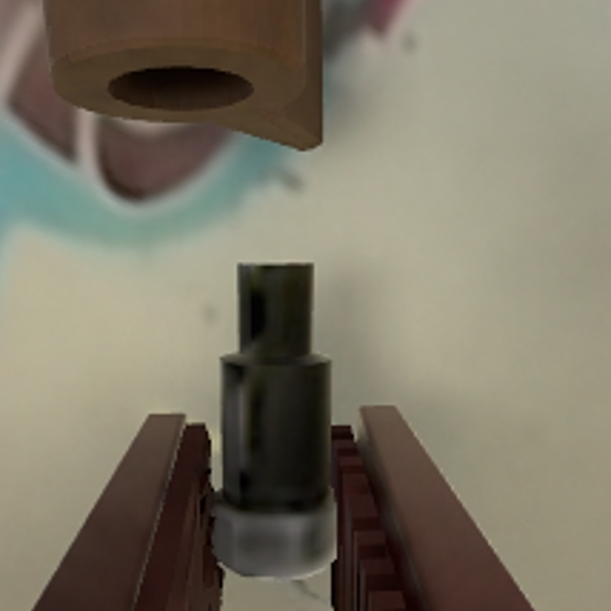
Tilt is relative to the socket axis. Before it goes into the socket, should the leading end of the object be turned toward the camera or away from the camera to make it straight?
away

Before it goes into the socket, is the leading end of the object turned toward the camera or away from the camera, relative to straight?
toward

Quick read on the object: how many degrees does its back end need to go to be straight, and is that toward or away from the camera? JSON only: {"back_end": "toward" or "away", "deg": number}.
{"back_end": "toward", "deg": 6}

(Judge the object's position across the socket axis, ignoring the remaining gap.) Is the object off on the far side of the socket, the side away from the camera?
No

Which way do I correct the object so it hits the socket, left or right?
left
